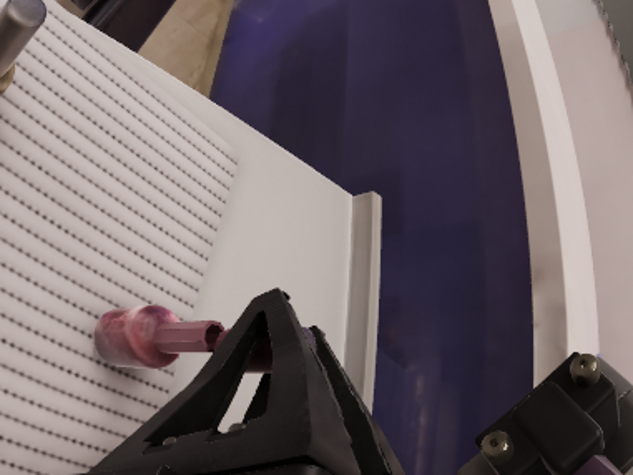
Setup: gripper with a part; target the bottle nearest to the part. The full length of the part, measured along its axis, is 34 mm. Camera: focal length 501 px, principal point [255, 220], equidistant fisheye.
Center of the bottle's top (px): [214, 336]
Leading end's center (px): [229, 351]
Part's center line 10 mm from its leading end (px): [249, 350]
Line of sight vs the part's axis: 44°
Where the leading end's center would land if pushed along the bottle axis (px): [221, 351]
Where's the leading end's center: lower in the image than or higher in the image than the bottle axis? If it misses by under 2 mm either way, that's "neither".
Lower
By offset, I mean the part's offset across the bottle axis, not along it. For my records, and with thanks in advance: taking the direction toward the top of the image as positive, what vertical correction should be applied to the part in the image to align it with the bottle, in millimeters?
+5.2 mm
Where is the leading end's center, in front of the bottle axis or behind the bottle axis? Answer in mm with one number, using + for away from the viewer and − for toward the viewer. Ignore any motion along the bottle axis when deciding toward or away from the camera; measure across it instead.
3.3
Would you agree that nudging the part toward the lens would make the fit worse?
No
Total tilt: 1°
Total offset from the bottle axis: 6.2 mm
